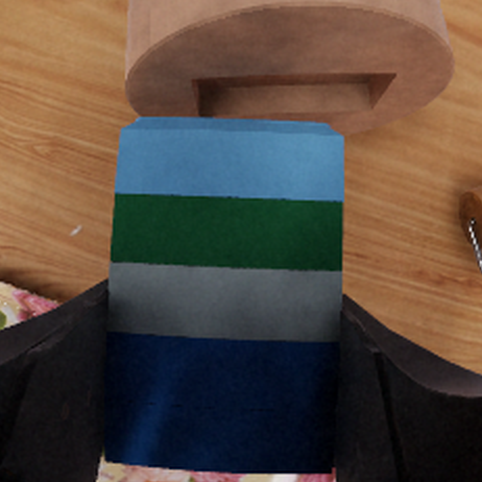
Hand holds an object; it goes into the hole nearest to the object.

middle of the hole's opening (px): (291, 95)
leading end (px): (233, 132)
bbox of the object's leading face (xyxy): [131, 115, 334, 149]
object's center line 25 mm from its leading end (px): (229, 210)
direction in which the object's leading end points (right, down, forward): [0.04, -0.99, 0.17]
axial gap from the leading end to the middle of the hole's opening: 14.7 mm
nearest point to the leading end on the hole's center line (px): (295, 135)
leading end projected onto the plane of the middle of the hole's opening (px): (230, 90)
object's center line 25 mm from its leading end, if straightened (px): (237, 210)

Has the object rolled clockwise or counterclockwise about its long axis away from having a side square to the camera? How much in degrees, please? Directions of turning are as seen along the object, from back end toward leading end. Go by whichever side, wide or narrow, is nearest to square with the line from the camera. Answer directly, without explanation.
2° counterclockwise

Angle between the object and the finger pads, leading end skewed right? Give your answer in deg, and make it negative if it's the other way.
0

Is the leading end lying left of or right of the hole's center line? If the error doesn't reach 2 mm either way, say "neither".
left

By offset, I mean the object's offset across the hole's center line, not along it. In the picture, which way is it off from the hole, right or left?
left

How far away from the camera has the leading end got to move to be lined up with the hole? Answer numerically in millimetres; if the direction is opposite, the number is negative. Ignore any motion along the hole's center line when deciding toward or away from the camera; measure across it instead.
7.5

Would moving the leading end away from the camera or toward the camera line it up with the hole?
away

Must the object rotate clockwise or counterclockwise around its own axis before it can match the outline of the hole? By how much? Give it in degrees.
1° clockwise

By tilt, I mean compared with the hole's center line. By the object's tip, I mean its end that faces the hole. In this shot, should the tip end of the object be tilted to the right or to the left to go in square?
It should be tilted to the left.

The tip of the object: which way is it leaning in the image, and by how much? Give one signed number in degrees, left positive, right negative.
-5°
